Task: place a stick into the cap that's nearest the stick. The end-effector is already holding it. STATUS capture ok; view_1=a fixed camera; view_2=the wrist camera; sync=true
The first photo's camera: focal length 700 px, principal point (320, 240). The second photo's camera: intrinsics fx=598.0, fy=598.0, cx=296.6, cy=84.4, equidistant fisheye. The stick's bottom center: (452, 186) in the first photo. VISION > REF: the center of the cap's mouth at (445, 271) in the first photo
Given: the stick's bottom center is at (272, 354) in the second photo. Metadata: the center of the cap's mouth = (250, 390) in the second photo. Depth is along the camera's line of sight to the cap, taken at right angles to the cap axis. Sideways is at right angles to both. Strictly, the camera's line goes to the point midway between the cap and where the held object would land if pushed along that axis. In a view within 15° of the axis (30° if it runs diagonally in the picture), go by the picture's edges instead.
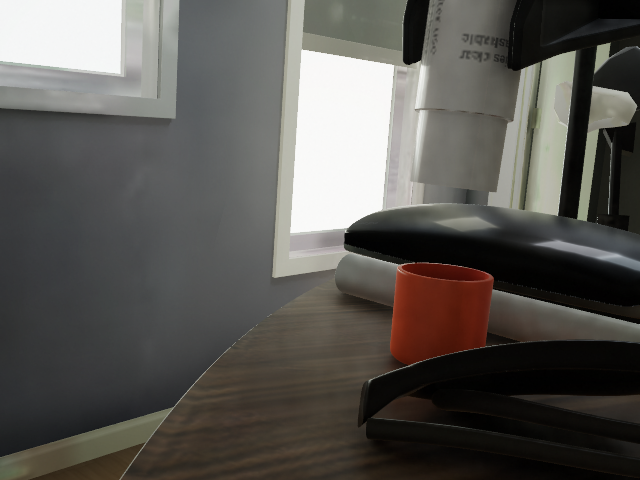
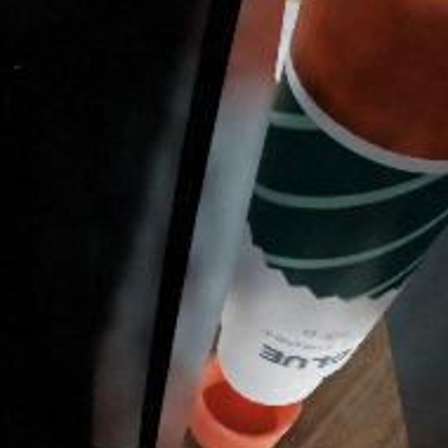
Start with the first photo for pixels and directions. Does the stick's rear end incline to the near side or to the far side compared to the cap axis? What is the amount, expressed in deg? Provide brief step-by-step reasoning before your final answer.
If it were straight, the stick would be seen about 87° from end-on
It's seen about 89° from end-on
Its rear end leans 89 - 87 = 2° to the far side, so its bottom points to the near side
=> Far side, 2 degrees
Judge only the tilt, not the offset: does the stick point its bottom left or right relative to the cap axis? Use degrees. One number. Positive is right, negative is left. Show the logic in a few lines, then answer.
Bottom at (452, 186)
30 mm back along its center line: (469, 75)
If it were straight, that would be at (464, 74)
The difference has a component of 4.5 px right
At about 3.8 px/mm, that's 4.5 / 3.8 = 1.2 mm
Its rear end leans asin(1.2 / 30) = 2° that way, so its bottom points left
=> -2
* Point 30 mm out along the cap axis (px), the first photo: (456, 163)
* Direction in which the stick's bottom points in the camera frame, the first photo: [-0.12, 0.99, 0.11]
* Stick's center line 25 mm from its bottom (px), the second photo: (297, 303)
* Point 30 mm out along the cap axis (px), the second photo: (277, 341)
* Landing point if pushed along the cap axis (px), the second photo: (252, 391)
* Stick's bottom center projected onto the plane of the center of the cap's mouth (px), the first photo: (443, 271)
